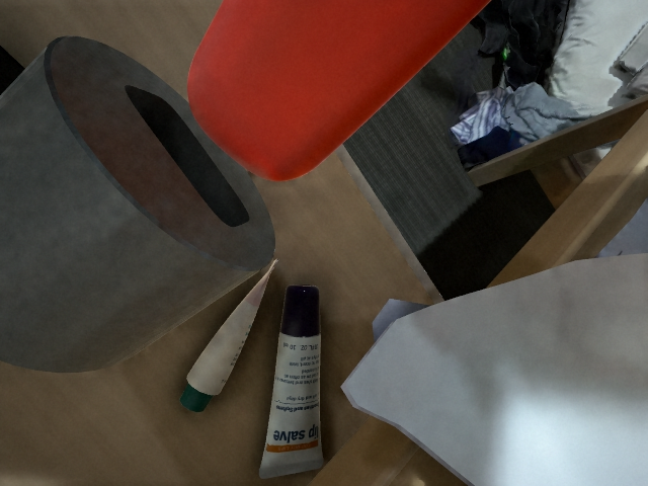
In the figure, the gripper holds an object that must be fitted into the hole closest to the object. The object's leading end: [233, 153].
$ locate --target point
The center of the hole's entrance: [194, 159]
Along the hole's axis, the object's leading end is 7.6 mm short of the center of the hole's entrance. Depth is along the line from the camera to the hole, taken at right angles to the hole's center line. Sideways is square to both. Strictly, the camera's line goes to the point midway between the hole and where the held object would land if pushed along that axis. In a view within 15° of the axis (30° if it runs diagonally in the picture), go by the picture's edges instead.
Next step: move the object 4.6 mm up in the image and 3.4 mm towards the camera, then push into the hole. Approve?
Not yet. Swing the object's back end 12° down in the image, pivoting on its leading end. Twist it 14° clockwise, as seen from its back end. Then make that move, and push it straight in.
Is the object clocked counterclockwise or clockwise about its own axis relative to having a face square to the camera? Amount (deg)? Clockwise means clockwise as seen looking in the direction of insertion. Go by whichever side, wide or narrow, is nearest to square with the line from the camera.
clockwise, 5°
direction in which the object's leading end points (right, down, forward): [-0.68, 0.67, 0.31]
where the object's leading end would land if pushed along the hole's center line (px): [211, 170]
